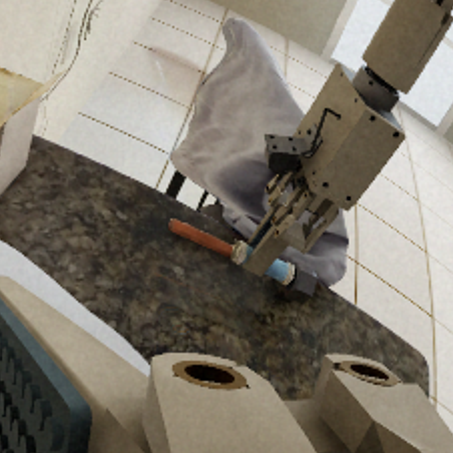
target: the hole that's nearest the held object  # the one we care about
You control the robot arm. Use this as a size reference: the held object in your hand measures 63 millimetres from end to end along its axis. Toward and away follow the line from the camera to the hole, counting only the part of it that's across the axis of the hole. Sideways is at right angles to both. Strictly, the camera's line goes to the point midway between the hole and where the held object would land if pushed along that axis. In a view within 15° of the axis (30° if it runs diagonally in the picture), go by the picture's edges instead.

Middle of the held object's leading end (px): (288, 274)
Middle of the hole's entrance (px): (291, 278)
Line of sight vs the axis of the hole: 66°
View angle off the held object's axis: 61°
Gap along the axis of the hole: 2.7 mm
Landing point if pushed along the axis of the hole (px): (291, 275)
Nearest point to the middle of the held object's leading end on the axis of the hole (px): (288, 277)
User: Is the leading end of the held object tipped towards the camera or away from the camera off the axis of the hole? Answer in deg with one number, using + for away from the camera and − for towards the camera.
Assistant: +6
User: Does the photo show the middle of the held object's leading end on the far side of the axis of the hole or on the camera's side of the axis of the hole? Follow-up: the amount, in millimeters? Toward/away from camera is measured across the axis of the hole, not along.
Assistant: Can't tell exactly from this view: probably between 13.0 mm to the camera's side and 7.0 mm to the far side. I'd look again from closer, or from another side.
